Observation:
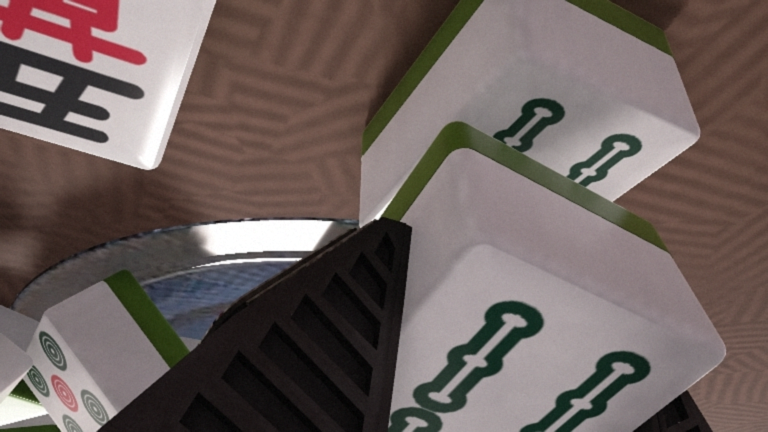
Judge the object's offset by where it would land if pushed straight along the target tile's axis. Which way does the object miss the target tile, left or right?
left
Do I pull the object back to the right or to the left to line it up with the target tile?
right
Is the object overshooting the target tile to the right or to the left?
left
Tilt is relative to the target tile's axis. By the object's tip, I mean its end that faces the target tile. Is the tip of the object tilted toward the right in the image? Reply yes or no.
no
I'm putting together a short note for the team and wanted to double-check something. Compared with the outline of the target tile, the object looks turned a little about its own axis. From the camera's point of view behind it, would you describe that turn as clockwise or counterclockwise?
Clockwise
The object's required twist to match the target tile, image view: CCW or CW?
CCW
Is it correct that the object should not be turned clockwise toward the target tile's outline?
Yes
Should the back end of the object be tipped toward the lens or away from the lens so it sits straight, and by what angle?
Away from the lens, 18.9°
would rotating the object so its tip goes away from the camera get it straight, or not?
no
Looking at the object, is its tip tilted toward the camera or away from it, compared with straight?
away
